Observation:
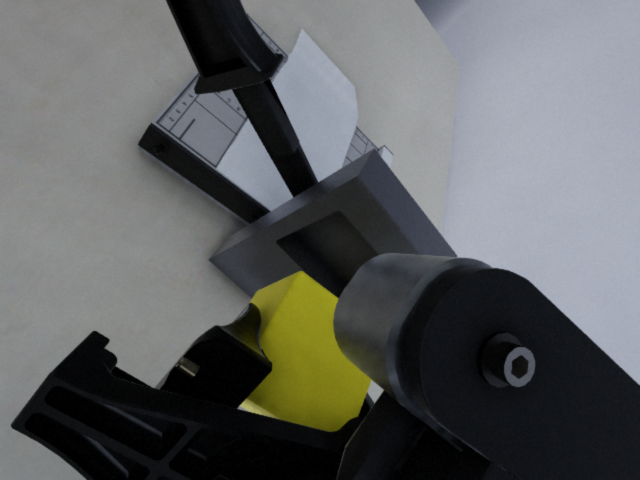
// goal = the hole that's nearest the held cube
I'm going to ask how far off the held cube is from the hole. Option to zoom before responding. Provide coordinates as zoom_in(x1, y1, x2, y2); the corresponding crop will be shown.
zoom_in(150, 130, 500, 480)
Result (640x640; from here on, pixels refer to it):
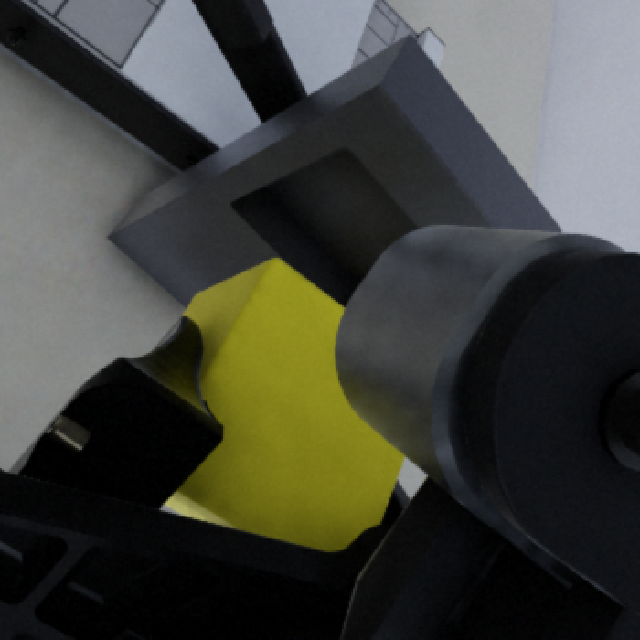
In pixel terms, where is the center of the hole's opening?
(340, 240)
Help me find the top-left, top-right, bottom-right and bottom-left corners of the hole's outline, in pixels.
(228, 203), (346, 145), (466, 282), (336, 312)
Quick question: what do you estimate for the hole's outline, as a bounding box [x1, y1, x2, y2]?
[228, 145, 466, 312]
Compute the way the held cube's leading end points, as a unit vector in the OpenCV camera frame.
[0.43, -0.75, 0.51]
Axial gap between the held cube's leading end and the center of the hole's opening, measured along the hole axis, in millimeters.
33.9 mm
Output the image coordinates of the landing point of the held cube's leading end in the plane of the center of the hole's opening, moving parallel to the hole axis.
(346, 252)
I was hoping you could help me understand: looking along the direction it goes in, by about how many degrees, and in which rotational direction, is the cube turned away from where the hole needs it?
8° counterclockwise
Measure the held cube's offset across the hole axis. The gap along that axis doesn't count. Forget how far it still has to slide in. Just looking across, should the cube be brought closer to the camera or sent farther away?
closer
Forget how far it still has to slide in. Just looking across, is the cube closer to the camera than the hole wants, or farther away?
farther away
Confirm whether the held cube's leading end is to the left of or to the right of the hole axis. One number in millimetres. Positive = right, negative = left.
3.6
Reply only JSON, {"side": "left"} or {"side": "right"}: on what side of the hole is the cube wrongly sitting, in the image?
{"side": "right"}
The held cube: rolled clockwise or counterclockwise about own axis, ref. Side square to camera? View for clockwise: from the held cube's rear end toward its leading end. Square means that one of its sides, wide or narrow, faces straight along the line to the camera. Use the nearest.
Clockwise
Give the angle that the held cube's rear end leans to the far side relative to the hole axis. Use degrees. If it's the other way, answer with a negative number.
8
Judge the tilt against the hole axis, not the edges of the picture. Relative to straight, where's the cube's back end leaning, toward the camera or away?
It's leaning away from the camera.
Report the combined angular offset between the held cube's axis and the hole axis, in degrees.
8°
